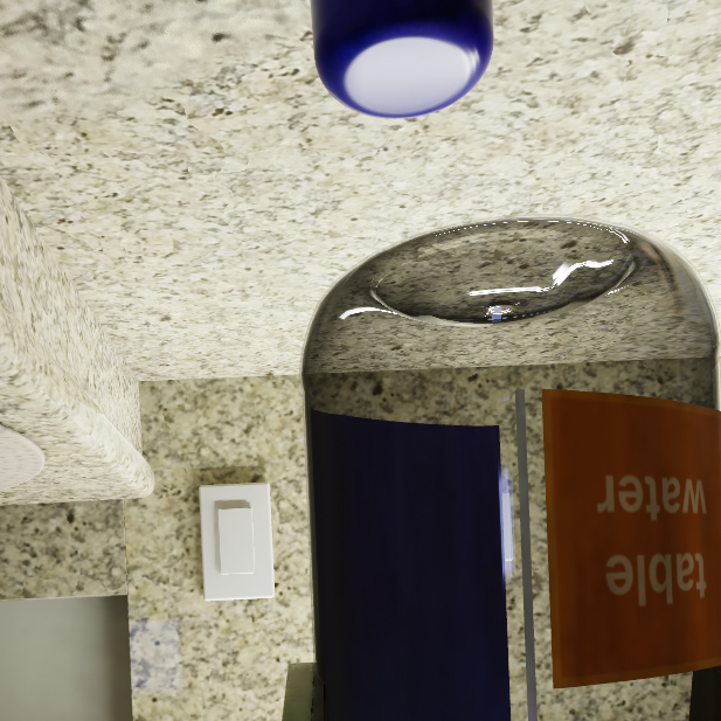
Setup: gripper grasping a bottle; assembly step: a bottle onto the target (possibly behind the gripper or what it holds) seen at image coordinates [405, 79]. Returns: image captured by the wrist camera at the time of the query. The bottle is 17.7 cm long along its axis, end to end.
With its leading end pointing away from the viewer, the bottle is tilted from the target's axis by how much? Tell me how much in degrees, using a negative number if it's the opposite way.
-4
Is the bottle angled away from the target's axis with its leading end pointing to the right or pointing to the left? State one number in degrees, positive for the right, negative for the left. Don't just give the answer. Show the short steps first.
Leading end at (499,273)
50 mm back along its center line: (510,565)
If it were straight, that would be at (517,564)
The difference has a component of 6.7 px to the left
At about 5.96 px/mm, that's 6.7 / 5.96 = 1.1 mm
Its back end leans asin(1.1 / 50) = 1° that way, so its leading end points to the right
Final answer: 1
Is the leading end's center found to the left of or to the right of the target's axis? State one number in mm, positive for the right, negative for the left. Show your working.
Leading end at (499,273), target at (405,79)
Gap along the axis ≈ 33.9 mm
Pushed straight on, it lands at (487,82)
Its miss has a component of 82.5 px to the right
Scale that way ≈ 5.89 px/mm
Offset = 82.5 / 5.89 = 14.0 mm
Final answer: 14.0
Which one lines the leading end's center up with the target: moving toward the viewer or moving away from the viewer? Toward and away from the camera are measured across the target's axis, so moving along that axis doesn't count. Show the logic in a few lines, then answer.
Leading end at (499,273), target at (405,79)
Gap along the axis ≈ 33.9 mm
Pushed straight on, it lands at (487,82)
Its miss has a component of 14.5 px away from the viewer
Scale that way ≈ 3.59 px/mm
Offset = 14.5 / 3.59 = 4.0 mm
Final answer: toward
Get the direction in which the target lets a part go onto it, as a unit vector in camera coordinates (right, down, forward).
[-0.05, -1.00, 0.05]
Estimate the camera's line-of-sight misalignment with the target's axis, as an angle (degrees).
57 deg
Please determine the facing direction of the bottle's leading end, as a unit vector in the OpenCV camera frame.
[-0.04, -1.00, -0.02]
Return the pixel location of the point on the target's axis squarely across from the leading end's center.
(416,273)
